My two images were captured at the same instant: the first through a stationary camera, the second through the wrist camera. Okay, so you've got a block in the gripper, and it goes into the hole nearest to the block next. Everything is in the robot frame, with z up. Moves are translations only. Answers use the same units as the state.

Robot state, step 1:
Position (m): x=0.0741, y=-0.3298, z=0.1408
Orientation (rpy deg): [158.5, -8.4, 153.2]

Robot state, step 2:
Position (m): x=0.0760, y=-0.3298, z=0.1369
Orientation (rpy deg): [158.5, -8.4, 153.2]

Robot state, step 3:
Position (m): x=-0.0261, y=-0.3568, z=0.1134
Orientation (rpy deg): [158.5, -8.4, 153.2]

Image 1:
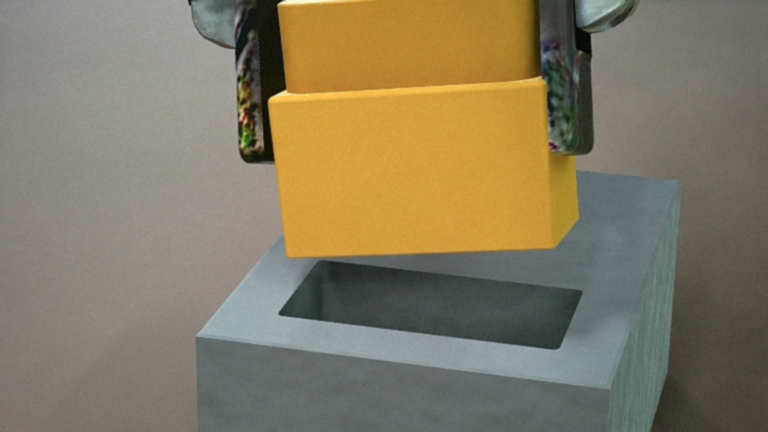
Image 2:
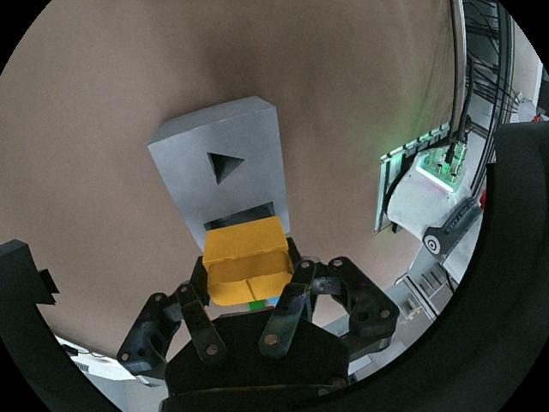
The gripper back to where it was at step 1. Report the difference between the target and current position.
x=0.1002, y=0.0270, z=0.0274
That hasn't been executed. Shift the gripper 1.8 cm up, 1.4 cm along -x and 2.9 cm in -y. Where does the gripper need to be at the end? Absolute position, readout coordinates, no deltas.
x=-0.0401, y=-0.3858, z=0.1314
